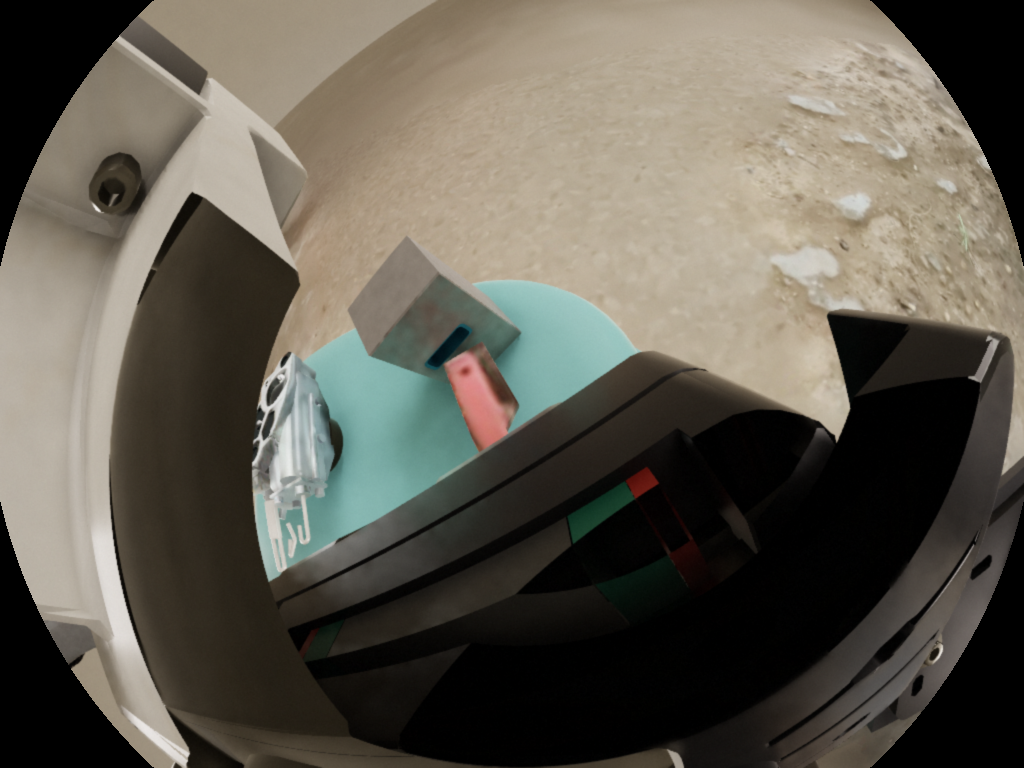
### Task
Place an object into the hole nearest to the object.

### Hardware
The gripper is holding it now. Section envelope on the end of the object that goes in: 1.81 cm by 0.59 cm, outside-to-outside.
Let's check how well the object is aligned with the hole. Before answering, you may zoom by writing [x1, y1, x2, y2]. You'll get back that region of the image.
[380, 290, 560, 470]
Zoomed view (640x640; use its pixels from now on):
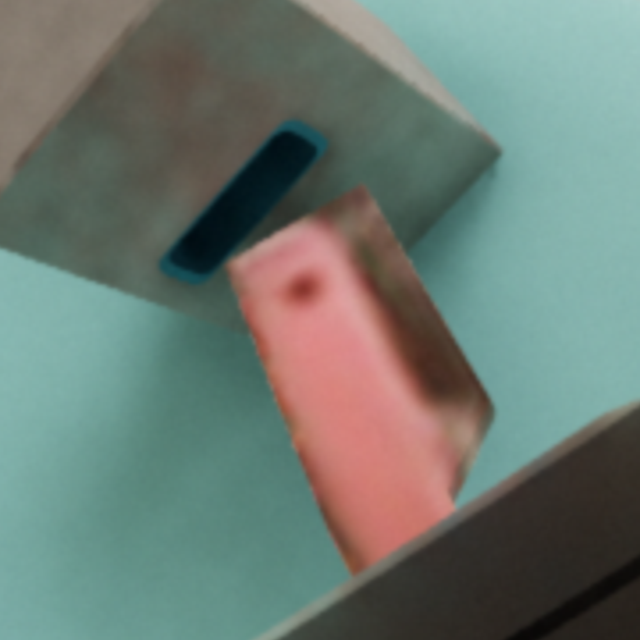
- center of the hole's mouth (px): [242, 204]
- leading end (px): [296, 229]
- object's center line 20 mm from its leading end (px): [368, 367]
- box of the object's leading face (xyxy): [221, 182, 371, 275]
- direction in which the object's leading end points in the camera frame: [-0.43, -0.74, 0.52]
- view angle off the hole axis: 51.0°
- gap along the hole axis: 3 mm
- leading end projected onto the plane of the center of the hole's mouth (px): [284, 212]
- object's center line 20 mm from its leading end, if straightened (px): [392, 357]

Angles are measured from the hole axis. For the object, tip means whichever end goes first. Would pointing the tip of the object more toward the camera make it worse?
No

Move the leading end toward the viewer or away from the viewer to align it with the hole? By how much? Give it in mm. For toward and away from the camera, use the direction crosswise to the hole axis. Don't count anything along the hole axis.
5 mm toward

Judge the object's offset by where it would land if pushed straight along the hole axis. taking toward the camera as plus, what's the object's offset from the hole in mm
-5 mm

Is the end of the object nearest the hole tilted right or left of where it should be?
right

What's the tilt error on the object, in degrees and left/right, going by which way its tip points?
7.4° right

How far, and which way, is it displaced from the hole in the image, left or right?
3 mm right

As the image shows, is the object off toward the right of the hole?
Yes

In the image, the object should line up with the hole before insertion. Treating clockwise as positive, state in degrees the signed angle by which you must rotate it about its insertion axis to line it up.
-23.0°

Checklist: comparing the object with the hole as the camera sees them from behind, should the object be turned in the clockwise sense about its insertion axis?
No
